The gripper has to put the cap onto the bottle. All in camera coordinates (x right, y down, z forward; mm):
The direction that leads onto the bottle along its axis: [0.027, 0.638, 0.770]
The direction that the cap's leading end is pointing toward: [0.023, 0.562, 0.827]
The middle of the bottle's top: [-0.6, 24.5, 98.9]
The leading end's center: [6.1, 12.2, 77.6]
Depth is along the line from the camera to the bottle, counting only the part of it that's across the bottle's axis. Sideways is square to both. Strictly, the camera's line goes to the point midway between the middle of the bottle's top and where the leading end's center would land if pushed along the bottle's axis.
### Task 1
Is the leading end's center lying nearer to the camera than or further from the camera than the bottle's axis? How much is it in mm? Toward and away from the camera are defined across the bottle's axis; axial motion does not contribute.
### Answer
4.0 mm nearer

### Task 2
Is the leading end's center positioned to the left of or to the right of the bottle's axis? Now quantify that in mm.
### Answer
7.4 mm right

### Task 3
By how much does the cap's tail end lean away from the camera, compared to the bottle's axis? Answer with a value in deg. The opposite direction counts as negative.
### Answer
-5
